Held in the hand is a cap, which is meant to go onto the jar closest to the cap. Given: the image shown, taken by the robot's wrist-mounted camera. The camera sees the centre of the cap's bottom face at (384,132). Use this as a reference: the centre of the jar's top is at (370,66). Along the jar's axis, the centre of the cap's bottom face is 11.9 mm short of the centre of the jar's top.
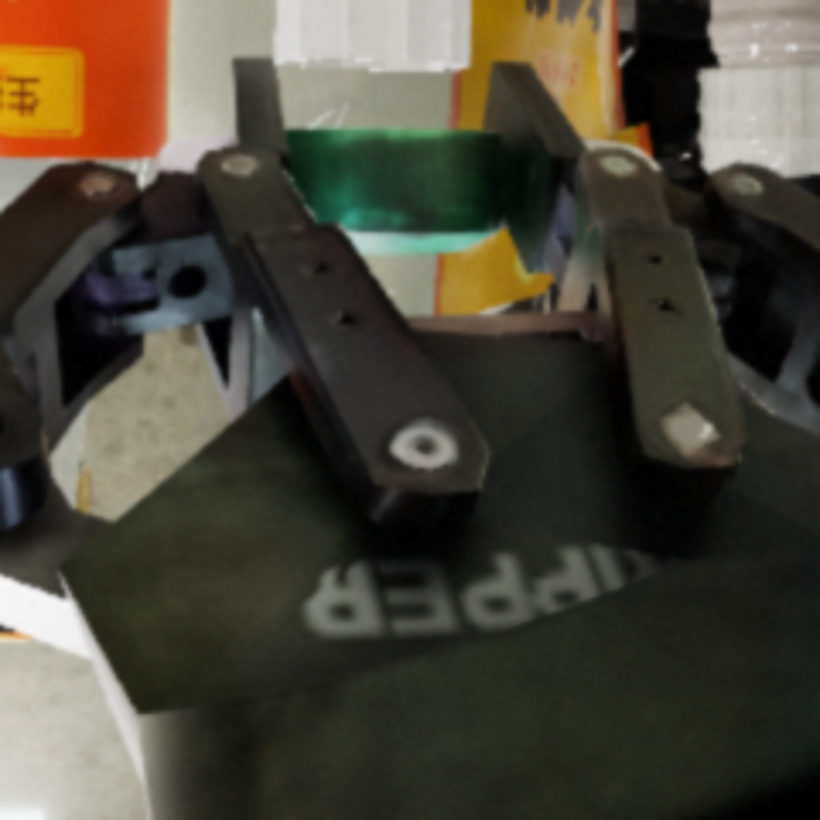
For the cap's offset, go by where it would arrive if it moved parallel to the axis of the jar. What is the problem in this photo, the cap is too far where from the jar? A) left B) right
B
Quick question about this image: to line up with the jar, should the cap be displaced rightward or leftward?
It should be displaced leftward.
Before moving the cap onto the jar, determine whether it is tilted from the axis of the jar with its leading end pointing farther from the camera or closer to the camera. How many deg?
3.1° farther
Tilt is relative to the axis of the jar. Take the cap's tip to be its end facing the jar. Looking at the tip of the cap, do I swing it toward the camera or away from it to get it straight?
Toward
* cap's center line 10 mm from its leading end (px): (383,191)
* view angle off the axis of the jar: 87.0°
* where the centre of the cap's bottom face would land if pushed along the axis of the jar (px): (385,63)
